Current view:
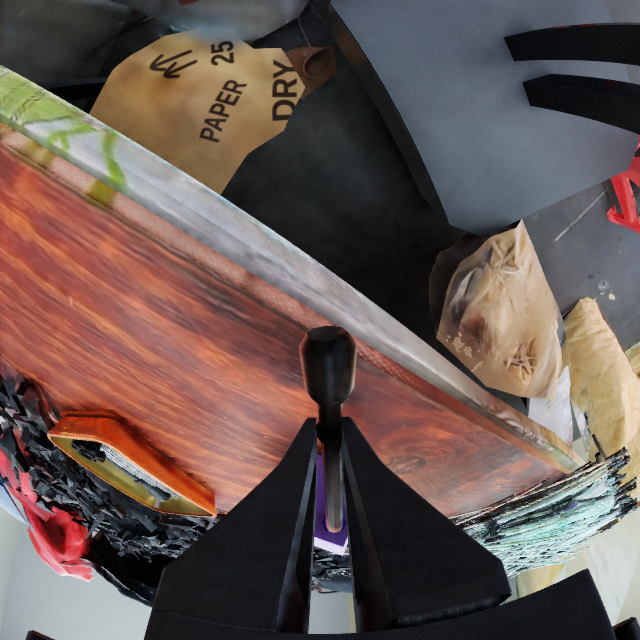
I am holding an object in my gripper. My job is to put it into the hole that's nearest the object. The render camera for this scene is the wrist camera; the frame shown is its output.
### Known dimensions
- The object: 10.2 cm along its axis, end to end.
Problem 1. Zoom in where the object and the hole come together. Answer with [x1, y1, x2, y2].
[270, 470, 370, 570]
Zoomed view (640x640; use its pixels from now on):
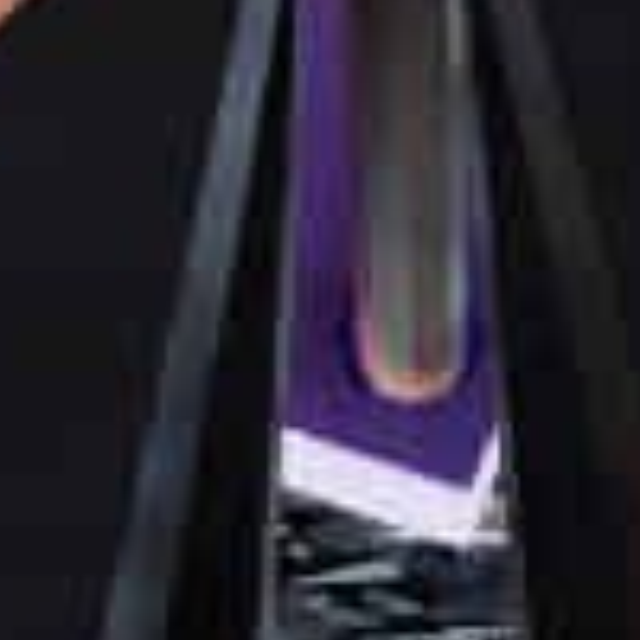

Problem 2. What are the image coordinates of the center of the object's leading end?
(412, 364)

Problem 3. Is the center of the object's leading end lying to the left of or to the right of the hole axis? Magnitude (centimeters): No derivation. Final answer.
0.0 cm

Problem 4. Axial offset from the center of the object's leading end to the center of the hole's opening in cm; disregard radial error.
Can't tell exactly when looking along the axis: roughly 0 to 1.4 cm. A look from the side would settle it.

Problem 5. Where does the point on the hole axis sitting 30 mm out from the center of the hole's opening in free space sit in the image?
(402, 240)

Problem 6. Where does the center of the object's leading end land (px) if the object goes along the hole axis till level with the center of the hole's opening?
(413, 373)

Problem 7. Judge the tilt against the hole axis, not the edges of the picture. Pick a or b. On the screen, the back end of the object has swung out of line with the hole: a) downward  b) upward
b

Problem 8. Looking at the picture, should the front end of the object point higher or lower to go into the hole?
higher

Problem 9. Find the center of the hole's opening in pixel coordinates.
(410, 338)

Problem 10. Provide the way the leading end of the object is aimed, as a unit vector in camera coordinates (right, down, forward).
[0.05, 0.94, 0.34]

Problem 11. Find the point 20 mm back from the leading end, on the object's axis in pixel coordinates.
(408, 218)

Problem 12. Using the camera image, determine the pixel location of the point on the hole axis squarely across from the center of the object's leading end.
(409, 329)

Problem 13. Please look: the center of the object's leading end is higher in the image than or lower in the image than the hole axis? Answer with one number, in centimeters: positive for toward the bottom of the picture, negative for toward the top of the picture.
0.3

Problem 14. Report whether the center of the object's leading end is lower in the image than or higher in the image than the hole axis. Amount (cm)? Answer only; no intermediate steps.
Lower, 0.3 cm

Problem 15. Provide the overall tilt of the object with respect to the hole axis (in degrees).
20°
